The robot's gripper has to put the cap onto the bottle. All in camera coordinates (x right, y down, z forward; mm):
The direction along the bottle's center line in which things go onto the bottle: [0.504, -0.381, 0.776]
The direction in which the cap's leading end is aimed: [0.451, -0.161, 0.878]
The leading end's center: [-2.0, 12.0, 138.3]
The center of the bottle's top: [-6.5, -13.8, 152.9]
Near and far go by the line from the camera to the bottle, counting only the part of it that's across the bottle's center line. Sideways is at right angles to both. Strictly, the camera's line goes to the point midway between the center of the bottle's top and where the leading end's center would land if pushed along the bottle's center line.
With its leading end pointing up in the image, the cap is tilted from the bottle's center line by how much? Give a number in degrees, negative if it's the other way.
-9
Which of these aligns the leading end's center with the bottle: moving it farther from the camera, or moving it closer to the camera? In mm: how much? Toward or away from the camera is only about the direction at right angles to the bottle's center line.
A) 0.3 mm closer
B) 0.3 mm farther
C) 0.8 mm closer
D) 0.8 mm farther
D
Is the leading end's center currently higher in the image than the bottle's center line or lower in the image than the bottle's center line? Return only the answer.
Lower
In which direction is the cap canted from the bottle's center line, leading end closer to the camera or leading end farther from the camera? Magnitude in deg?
Farther, 11°
